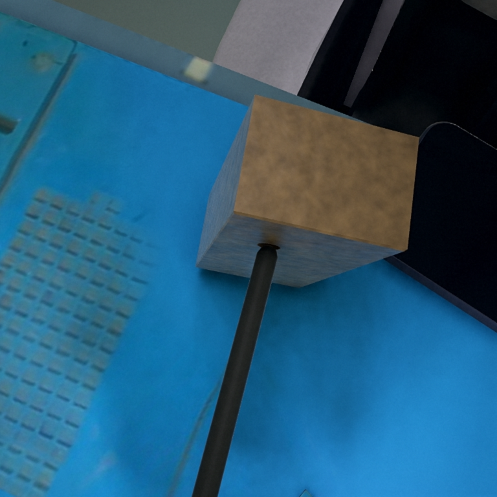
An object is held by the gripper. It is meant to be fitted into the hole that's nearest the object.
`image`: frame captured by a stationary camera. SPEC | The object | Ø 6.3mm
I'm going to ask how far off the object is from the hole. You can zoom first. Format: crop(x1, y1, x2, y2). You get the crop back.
crop(180, 220, 320, 360)
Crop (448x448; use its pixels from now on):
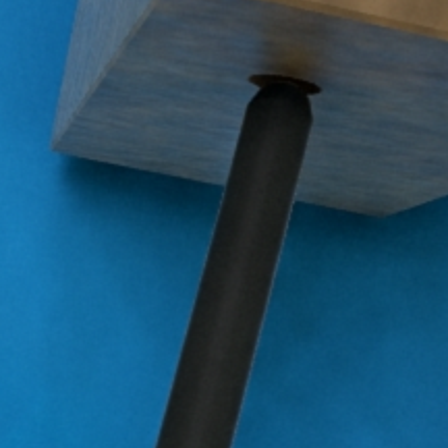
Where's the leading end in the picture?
(287, 85)
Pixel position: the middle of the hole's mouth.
(284, 84)
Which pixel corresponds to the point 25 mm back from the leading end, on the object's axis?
(221, 340)
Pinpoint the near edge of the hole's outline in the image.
(286, 76)
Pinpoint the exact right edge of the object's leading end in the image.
(314, 92)
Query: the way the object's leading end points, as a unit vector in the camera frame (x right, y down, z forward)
[0.25, -0.90, 0.37]
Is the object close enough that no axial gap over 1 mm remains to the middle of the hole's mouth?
yes
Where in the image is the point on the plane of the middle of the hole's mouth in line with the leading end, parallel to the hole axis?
(288, 80)
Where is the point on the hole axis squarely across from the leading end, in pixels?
(283, 90)
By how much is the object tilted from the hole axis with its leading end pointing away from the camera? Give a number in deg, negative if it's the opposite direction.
10
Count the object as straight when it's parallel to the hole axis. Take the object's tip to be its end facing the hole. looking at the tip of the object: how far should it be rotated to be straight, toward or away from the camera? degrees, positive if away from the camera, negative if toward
-10°
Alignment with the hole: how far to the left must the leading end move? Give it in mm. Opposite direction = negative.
0.3
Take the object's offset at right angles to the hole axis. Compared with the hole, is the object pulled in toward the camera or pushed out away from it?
Pulled in
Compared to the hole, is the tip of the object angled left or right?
Right.
